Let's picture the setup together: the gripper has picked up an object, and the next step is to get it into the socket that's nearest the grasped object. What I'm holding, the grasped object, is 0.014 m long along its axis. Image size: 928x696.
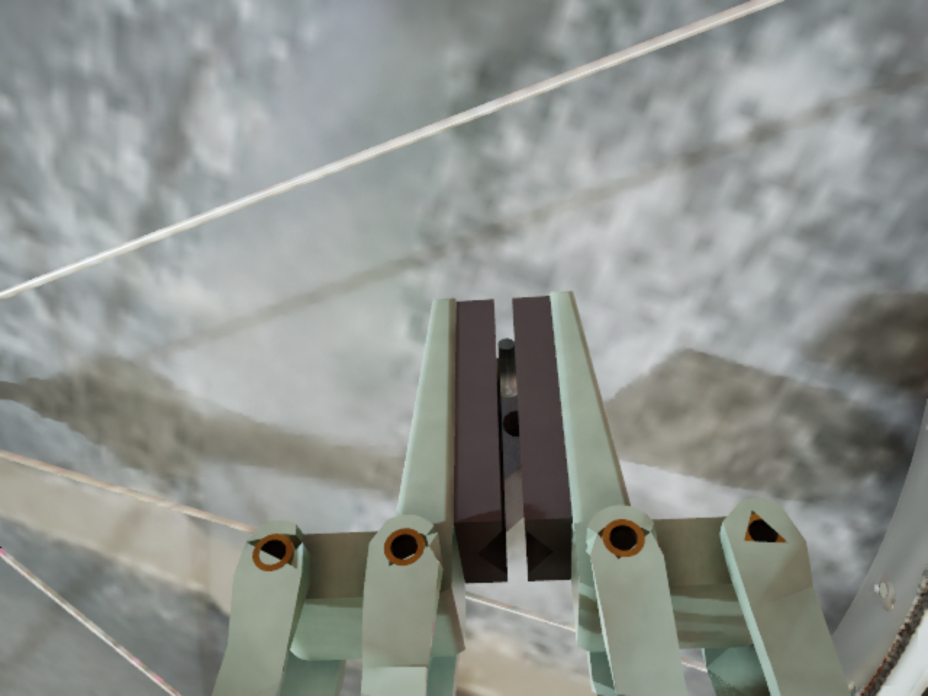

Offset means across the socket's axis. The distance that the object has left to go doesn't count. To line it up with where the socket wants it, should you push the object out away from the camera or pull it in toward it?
Pull in
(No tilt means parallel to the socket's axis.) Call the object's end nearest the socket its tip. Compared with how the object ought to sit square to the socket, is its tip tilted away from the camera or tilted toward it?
Toward it
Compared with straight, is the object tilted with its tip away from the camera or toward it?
It's tilted with its tip toward the camera.
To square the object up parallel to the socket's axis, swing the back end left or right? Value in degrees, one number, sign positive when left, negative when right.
0
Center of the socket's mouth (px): (517, 423)
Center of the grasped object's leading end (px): (508, 389)
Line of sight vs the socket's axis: 30°
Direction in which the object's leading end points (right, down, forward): [0.08, 0.74, 0.67]
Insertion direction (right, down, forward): [0.07, 0.59, 0.81]
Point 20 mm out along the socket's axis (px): (516, 374)
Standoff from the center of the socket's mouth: 10.8 mm
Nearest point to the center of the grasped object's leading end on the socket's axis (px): (517, 398)
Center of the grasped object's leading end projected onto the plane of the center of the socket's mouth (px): (509, 415)
